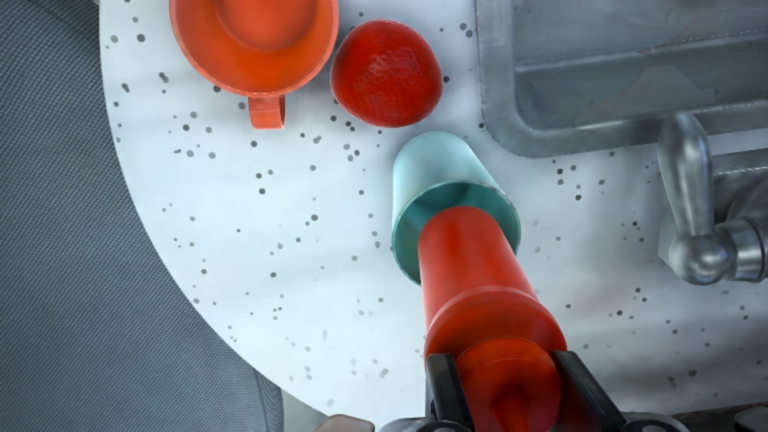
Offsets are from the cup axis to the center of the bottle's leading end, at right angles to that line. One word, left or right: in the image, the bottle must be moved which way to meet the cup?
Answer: left
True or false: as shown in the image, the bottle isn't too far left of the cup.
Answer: True
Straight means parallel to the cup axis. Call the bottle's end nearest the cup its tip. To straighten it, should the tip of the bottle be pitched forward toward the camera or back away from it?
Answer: The tip should be pitched forward toward the camera.
